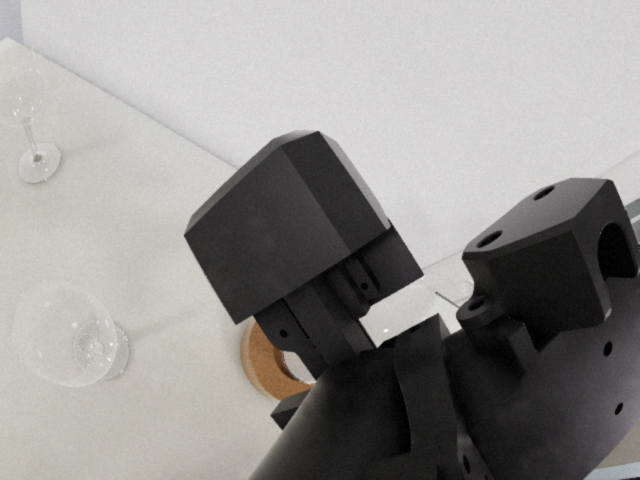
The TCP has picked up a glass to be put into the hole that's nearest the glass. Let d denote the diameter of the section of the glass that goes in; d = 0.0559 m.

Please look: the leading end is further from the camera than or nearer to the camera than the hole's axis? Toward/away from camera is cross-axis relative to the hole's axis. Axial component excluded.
nearer
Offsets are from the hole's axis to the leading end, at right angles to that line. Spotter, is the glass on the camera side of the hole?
Yes
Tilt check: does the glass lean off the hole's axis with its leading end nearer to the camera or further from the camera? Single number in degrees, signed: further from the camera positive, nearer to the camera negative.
0
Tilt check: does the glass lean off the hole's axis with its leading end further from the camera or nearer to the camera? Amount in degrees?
0°
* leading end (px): (311, 352)
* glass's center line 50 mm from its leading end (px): (344, 345)
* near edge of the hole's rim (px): (273, 355)
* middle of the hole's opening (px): (303, 350)
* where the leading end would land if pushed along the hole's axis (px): (296, 354)
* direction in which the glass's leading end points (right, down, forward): [-0.49, 0.40, 0.77]
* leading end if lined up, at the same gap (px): (317, 347)
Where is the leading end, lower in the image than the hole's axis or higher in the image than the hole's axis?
lower
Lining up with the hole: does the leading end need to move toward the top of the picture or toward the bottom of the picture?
up
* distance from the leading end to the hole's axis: 7.9 mm
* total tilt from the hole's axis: 0°
